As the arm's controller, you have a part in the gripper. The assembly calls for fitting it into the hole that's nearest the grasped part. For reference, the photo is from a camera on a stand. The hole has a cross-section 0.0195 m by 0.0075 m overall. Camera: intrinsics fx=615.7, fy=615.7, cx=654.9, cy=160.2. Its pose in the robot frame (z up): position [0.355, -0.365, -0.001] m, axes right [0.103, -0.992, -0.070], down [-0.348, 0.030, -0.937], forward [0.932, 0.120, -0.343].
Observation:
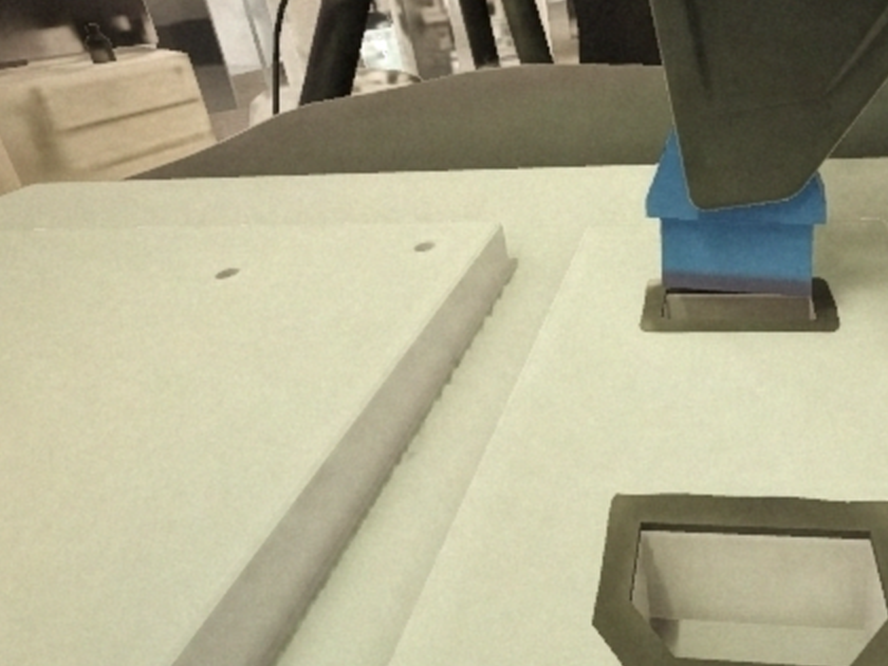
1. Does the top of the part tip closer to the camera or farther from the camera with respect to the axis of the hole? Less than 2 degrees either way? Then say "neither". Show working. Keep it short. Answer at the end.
Leading end at (737, 281)
10 mm back along its center line: (737, 206)
If it were straight, that would be at (735, 210)
The difference has a component of 5.2 px farther from the camera
At about 3.4 px/mm, that's 5.2 / 3.4 = 1.5 mm
Its top leans asin(1.5 / 10) = 9° that way, so its leading end points closer to the camera
=> farther

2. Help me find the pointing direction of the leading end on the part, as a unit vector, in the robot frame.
[-0.15, 0.02, -0.99]

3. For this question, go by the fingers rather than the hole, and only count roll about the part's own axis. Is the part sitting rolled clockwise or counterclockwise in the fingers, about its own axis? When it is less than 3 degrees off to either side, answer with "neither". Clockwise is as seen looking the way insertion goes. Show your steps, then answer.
Across its leading end, its midline runs from (667, 276) to (811, 286)
Square in the fingers, that would run from (666, 280) to (811, 283)
So it's rolled about 7° clockwise
=> clockwise

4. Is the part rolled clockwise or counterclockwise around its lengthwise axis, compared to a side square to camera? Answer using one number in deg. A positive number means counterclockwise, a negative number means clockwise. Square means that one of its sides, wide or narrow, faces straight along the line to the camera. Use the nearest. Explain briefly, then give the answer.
Across its leading end, its midline runs from (667, 276) to (811, 286)
Square to the camera, that would run from (666, 280) to (811, 283)
So it's rolled about 7° clockwise
=> -7

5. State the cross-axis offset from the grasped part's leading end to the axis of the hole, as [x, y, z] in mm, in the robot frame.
[-0.1, 0.1, 0.0]

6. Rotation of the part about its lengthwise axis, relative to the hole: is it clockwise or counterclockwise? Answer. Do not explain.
clockwise

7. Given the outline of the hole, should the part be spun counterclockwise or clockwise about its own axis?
counterclockwise

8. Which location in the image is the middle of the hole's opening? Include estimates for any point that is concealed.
(737, 303)

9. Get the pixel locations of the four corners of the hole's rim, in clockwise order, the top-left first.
(665, 287), (810, 287), (818, 320), (660, 320)

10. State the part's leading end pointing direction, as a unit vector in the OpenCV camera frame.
[0.03, 0.98, 0.20]

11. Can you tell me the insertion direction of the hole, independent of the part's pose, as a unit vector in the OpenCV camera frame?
[0.07, 0.94, 0.34]

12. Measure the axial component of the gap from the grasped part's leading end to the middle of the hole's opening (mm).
3.2

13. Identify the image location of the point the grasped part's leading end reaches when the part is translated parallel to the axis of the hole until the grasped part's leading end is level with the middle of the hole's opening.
(738, 302)

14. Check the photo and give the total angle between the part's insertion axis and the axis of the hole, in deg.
9

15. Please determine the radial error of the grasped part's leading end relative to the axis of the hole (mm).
0.1
